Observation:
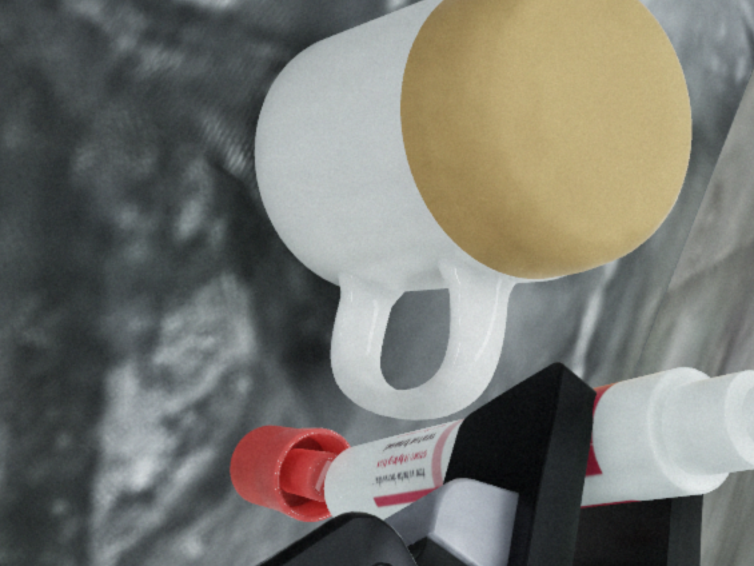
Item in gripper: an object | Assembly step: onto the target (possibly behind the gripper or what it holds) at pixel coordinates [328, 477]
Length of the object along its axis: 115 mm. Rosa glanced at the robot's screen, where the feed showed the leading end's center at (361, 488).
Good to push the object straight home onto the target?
Not yet. Tilt the object's tail end 10.2° toward the bottom of the picture and 5.1° to the far side, pivoting on its leading end. Shift the object 5.5 mm to the near side. Then guide it straight on.

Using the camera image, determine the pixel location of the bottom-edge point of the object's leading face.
(354, 532)

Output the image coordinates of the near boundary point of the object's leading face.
(323, 481)

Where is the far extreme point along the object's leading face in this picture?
(398, 495)

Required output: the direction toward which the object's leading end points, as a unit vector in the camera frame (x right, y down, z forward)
[-0.63, 0.25, 0.74]

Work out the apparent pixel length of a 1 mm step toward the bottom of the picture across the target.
5.2

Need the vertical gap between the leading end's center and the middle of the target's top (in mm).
4.1

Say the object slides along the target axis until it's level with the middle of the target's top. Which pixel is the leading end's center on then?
(351, 486)

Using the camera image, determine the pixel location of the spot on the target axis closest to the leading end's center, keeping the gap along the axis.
(339, 479)
